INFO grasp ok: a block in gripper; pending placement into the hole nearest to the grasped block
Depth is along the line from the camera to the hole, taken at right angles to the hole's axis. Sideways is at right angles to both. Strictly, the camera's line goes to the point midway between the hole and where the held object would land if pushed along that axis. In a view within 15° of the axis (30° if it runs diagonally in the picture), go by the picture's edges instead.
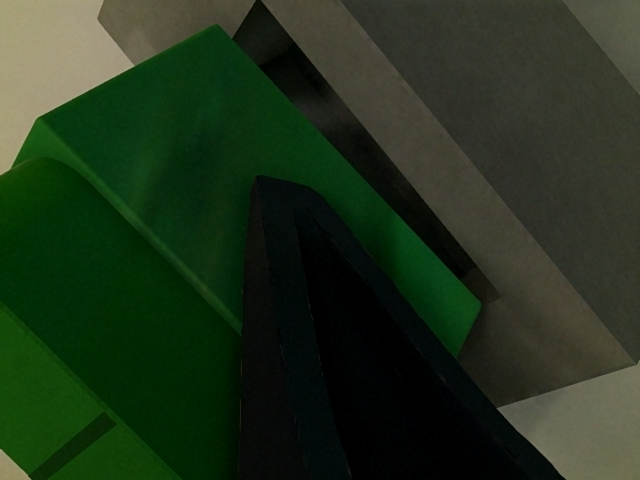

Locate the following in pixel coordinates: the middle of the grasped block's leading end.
(300, 213)
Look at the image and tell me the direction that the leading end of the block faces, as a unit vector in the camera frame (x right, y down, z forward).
[0.45, -0.51, 0.73]
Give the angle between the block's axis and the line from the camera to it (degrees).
42.7°
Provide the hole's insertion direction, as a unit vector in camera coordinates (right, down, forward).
[0.61, -0.50, 0.61]
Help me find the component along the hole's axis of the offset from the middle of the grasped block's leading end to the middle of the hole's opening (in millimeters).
9 mm
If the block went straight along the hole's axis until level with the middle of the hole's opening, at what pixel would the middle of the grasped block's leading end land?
(331, 190)
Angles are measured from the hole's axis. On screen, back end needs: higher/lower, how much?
Higher, 5.9°
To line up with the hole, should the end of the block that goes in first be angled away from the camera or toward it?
toward
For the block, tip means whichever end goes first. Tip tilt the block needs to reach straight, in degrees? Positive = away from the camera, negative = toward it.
-9.7°
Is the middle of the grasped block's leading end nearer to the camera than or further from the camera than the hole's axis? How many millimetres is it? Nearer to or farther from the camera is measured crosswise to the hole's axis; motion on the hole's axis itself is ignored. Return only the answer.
0 mm
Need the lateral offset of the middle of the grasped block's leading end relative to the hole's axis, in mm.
0 mm
